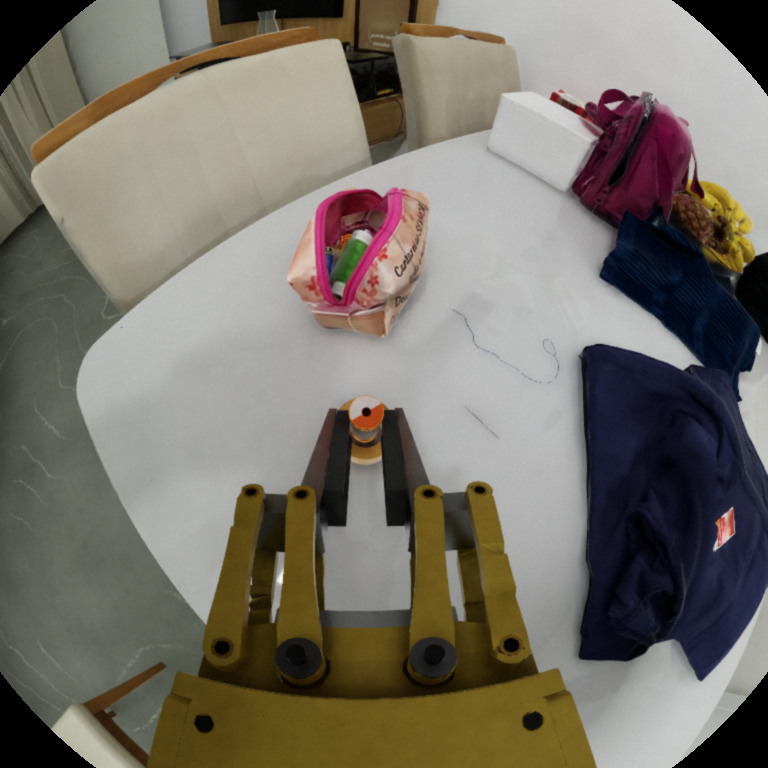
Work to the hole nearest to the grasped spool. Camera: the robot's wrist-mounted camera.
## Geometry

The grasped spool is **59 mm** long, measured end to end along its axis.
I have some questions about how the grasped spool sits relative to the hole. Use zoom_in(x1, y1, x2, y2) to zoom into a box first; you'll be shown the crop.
zoom_in(310, 390, 410, 490)
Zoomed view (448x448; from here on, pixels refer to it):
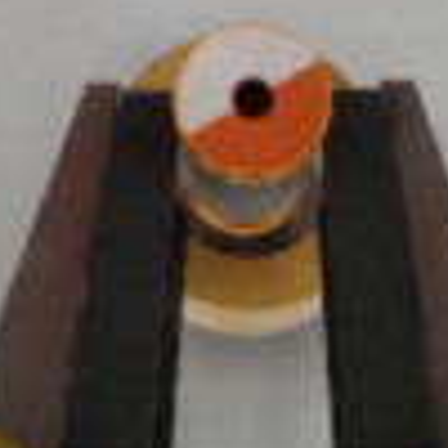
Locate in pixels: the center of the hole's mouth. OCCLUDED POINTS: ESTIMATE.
(245,166)
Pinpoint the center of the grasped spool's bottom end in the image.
(244,176)
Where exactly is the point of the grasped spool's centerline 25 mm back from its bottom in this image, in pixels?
(247,148)
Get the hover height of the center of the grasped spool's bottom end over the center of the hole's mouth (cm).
0.44
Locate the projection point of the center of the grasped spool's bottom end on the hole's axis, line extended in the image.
(246,158)
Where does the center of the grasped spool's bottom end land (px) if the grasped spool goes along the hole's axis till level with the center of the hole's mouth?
(243,183)
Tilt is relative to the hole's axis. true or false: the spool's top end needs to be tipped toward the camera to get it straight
false
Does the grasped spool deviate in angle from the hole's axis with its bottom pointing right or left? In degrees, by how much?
0 degrees
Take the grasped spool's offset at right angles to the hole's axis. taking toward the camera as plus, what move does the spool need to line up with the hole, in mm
-2.7 mm
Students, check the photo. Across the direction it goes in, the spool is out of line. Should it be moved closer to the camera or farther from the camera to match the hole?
Farther
